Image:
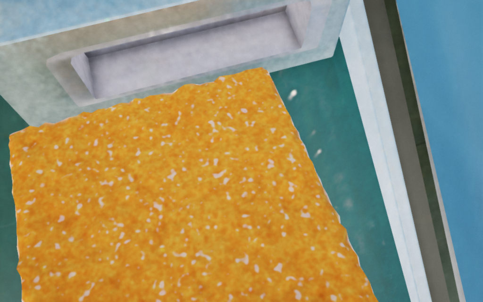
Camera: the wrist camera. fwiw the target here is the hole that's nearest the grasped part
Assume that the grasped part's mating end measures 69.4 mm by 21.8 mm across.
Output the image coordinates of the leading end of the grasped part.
(149, 117)
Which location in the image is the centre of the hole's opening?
(197, 51)
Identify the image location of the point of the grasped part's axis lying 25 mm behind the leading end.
(170, 194)
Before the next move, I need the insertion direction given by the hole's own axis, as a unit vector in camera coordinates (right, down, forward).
[-0.28, -0.88, 0.38]
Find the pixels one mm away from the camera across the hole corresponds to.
2.0
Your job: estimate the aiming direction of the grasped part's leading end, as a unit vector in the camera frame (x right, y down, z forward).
[-0.32, -0.82, 0.48]
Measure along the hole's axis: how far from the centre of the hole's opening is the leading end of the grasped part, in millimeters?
19.2 mm
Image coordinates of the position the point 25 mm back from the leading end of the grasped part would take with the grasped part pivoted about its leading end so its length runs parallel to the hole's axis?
(169, 199)
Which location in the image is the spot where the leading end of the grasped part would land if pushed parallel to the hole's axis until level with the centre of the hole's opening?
(135, 61)
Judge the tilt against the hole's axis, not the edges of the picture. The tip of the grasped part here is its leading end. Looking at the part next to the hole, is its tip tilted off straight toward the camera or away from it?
Its tip is tilted off away from the camera.
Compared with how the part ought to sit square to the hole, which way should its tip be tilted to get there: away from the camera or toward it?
Toward it
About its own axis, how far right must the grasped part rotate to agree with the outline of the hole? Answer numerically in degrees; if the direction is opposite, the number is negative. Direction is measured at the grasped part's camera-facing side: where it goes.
-2
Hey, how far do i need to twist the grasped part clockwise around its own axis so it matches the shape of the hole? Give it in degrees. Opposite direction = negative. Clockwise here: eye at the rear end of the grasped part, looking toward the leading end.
-2
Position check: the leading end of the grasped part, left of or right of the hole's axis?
left
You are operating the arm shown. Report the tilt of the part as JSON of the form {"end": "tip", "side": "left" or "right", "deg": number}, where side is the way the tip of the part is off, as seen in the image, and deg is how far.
{"end": "tip", "side": "left", "deg": 2}
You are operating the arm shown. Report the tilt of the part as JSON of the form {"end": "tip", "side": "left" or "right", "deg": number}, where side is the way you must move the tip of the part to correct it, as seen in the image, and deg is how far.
{"end": "tip", "side": "right", "deg": 2}
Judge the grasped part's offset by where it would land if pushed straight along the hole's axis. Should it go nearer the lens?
No
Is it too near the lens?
Yes
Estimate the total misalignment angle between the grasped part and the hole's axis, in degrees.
7
